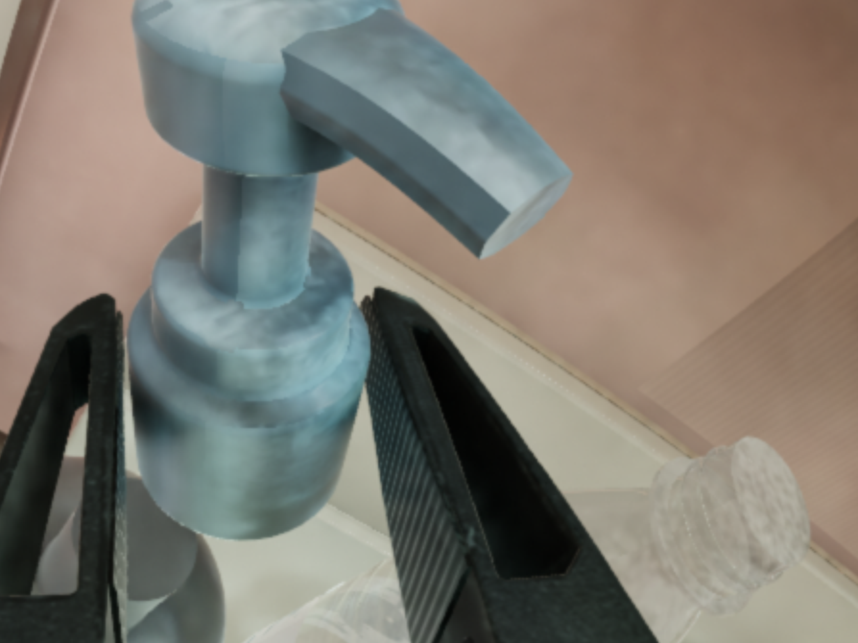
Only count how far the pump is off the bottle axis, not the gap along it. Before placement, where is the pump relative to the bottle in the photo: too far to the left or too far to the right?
It's too far to the right.
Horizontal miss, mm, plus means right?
3.5 mm
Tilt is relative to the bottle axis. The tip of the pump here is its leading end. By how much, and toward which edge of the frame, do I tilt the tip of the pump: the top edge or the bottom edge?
7.3° toward the top edge
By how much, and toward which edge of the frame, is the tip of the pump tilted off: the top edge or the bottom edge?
7.3° toward the bottom edge
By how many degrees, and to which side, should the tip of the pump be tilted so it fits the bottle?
20.6° to the left
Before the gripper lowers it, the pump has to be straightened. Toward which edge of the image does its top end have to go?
Right
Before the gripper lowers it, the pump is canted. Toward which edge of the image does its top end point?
Left
